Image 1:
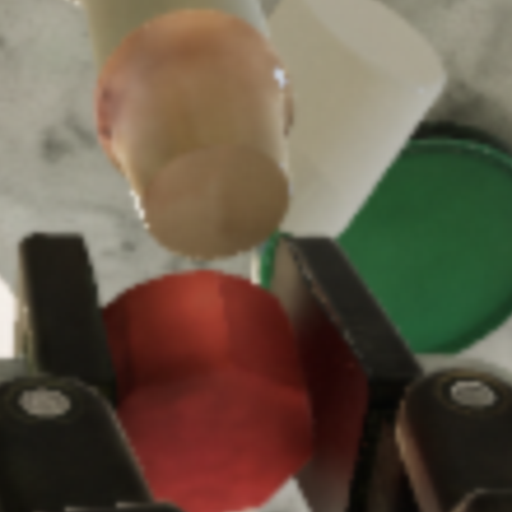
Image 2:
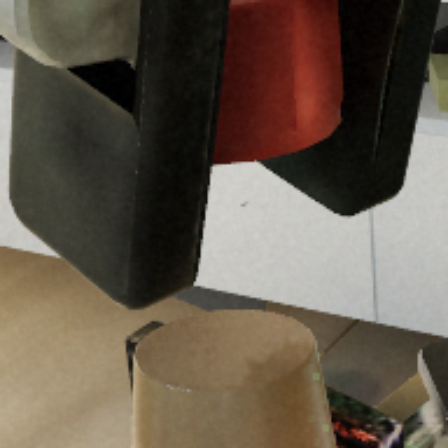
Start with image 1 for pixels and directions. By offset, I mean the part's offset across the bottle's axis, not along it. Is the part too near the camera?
No

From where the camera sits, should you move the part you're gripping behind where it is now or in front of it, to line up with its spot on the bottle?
In front

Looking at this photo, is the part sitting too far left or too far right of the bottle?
It's sitting too far left.
